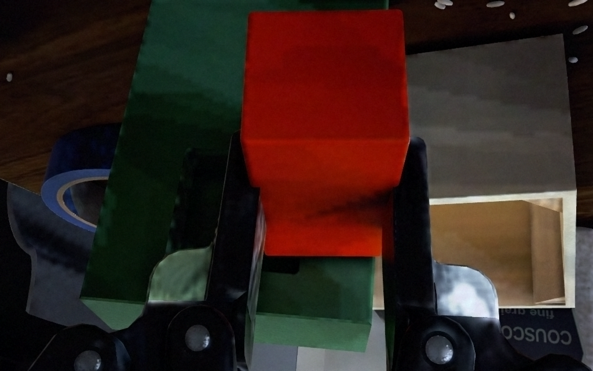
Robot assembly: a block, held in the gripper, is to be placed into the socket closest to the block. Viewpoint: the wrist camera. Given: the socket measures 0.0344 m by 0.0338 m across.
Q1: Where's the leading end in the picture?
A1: [323, 204]

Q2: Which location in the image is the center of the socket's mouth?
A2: [239, 207]

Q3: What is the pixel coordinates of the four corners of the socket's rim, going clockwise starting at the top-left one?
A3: [185, 146], [310, 155], [298, 274], [163, 263]

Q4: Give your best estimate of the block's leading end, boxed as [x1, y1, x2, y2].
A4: [264, 154, 382, 257]

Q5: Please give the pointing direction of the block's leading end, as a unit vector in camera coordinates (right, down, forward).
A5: [0.03, 0.42, 0.91]

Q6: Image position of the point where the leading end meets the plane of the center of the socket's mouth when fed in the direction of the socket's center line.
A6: [323, 208]

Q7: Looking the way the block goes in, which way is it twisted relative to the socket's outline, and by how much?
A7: Counterclockwise, 5°

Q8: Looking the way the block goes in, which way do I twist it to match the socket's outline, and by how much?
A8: Clockwise, 5°

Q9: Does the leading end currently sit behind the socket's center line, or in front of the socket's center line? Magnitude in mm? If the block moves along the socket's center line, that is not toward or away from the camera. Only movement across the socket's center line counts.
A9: in front, 3.7 mm

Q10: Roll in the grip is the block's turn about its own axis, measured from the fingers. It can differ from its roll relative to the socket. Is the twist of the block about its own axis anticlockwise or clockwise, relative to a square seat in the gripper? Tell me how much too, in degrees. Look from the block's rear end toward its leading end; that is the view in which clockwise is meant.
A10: anticlockwise, 3°

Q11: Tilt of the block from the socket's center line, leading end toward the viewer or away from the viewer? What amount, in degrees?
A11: away, 1°
